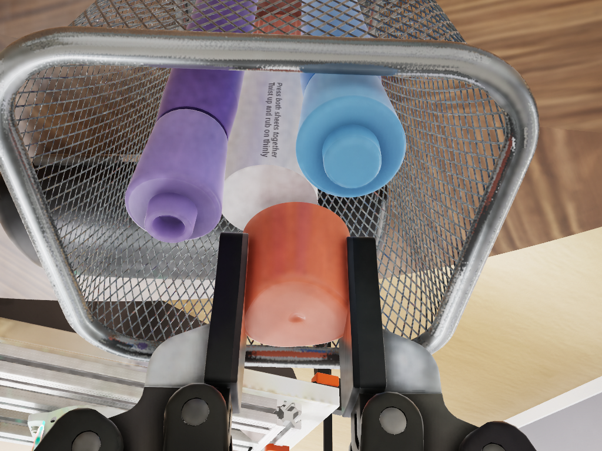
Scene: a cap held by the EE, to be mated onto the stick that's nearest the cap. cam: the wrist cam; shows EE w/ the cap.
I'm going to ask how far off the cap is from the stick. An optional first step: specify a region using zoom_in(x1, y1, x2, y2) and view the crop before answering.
zoom_in(160, 100, 400, 340)
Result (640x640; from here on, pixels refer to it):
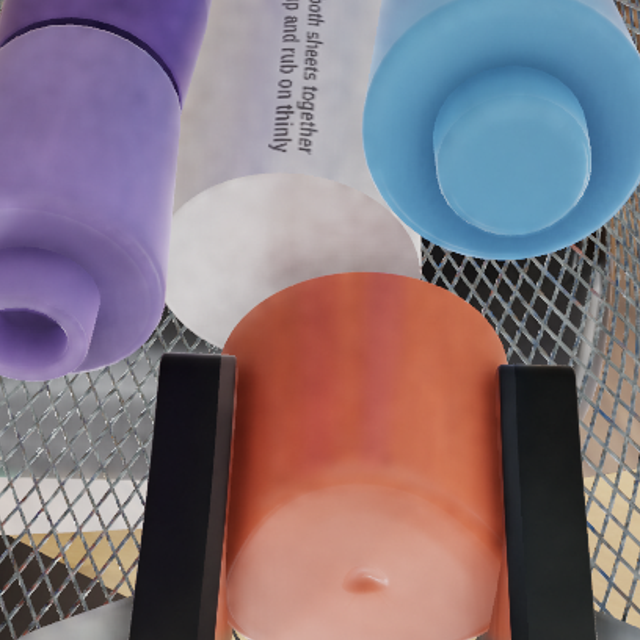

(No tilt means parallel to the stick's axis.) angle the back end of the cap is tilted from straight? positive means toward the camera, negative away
+2°

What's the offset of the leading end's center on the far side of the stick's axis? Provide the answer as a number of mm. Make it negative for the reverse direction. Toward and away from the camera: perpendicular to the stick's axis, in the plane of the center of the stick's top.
+4.7

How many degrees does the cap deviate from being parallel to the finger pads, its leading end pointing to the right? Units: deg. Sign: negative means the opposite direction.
-1

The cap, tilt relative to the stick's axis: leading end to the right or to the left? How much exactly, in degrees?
1 degree left

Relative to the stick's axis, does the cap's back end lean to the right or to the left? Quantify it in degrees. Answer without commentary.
1 degree right

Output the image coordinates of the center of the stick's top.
(287, 275)

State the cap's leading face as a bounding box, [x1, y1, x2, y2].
[219, 269, 507, 471]

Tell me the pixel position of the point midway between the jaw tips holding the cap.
(365, 413)

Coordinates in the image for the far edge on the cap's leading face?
(356, 471)

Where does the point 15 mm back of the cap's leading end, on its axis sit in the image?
(364, 496)

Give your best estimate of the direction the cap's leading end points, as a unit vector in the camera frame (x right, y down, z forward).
[-0.01, -0.70, 0.72]

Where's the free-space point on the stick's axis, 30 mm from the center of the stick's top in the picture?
(269, 520)

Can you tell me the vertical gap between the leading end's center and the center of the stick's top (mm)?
8.9
